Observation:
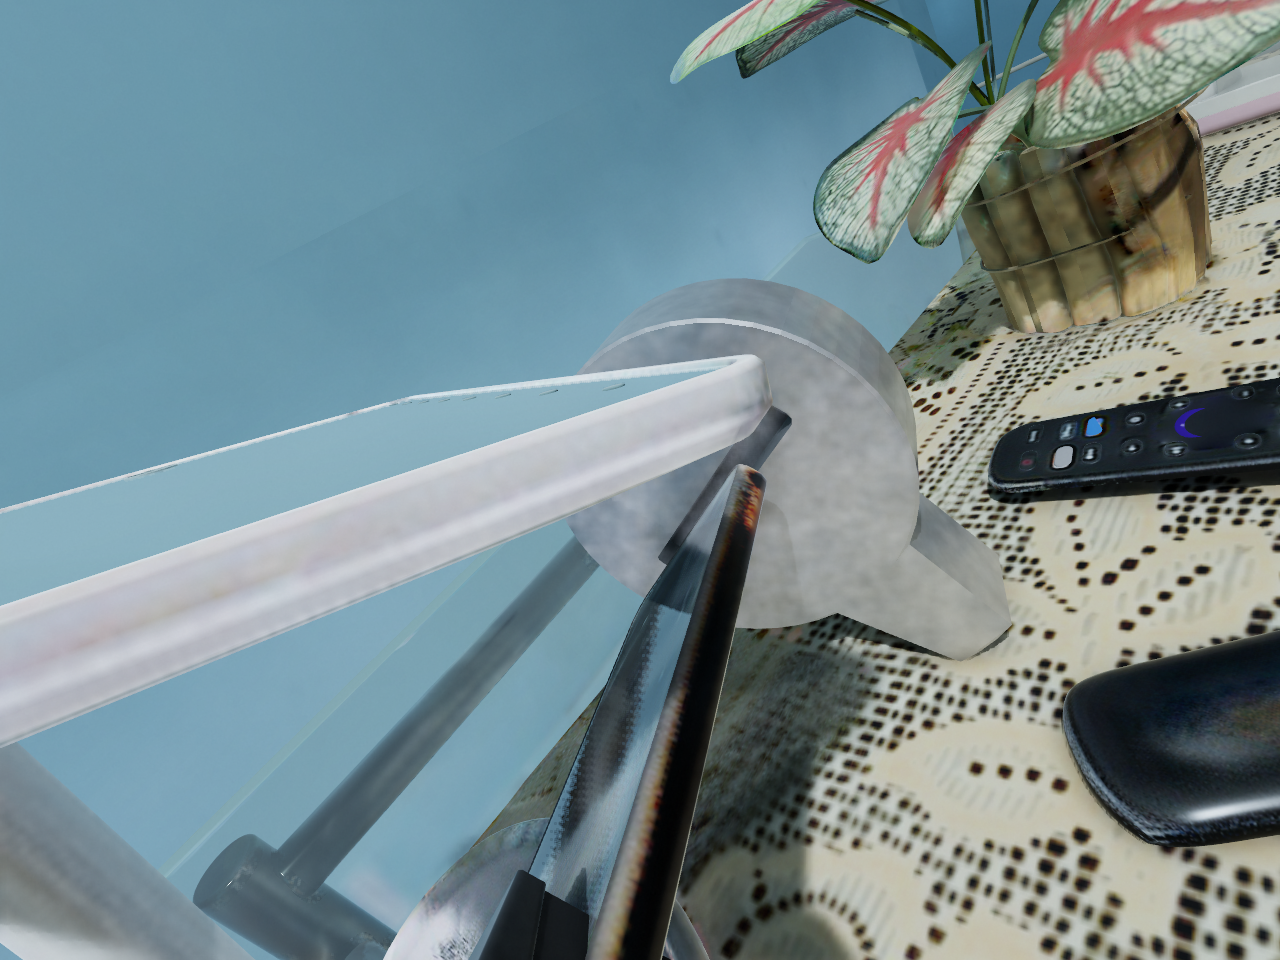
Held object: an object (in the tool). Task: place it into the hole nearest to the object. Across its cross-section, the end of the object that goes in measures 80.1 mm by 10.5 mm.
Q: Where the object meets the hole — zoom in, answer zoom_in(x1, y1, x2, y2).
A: zoom_in(400, 180, 1180, 960)
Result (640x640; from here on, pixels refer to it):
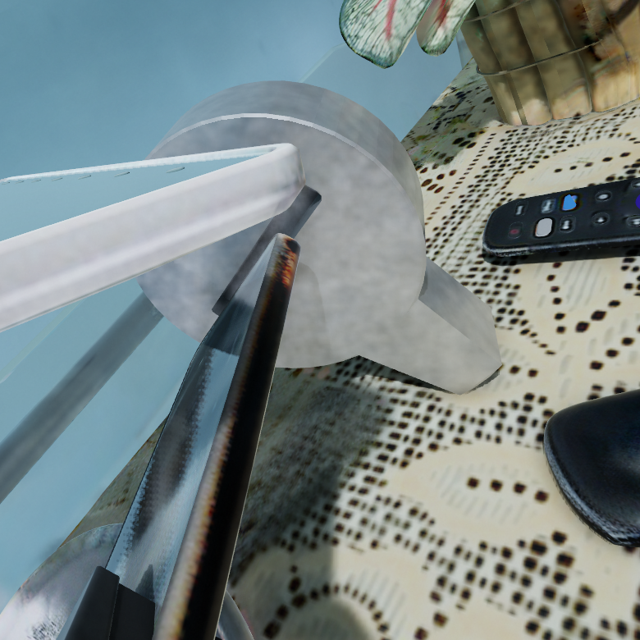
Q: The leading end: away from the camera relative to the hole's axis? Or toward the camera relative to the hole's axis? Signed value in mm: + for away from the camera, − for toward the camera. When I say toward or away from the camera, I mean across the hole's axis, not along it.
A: +11.1
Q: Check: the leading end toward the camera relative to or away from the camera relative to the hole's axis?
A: away
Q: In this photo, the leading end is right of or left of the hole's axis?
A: left
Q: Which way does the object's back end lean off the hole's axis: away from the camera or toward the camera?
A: toward
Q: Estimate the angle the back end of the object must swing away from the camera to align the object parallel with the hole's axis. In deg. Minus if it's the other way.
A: +4
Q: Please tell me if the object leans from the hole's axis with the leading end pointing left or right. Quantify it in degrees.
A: 0°
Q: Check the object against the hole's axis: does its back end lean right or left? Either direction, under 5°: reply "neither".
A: neither
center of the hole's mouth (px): [261, 260]
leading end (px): [244, 298]
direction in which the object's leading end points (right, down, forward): [0.27, -0.50, 0.82]
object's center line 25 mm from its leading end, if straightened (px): [229, 340]
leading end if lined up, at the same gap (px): [254, 280]
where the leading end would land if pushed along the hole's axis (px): [251, 278]
